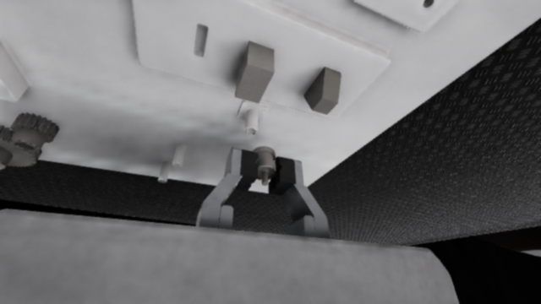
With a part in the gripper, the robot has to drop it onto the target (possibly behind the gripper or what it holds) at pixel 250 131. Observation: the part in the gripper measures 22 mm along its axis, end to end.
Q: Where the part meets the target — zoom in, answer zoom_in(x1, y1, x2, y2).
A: zoom_in(220, 100, 330, 210)
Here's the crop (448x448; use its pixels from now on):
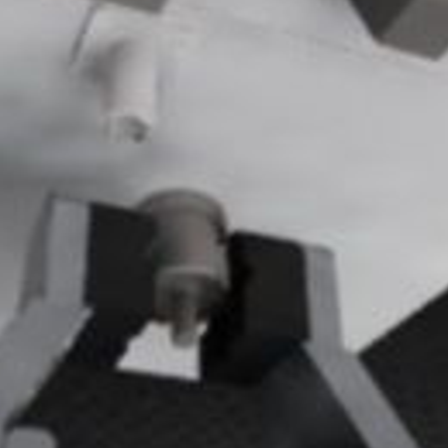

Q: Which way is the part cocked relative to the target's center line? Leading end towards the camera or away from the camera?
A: away

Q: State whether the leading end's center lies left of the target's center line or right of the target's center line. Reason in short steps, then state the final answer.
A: Leading end at [176, 221], target at [127, 127]
Gap along the axis ≈ 17.1 mm
Pushed straight on, it lands at [178, 128]
Its miss has a component of 51.6 px right
Scale that way ≈ 6.34 px/mm
Offset = 51.6 / 6.34 = 8.1 mm
Answer: right
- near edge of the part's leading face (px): [178, 186]
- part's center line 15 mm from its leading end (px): [182, 299]
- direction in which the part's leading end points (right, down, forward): [-0.07, -0.72, 0.69]
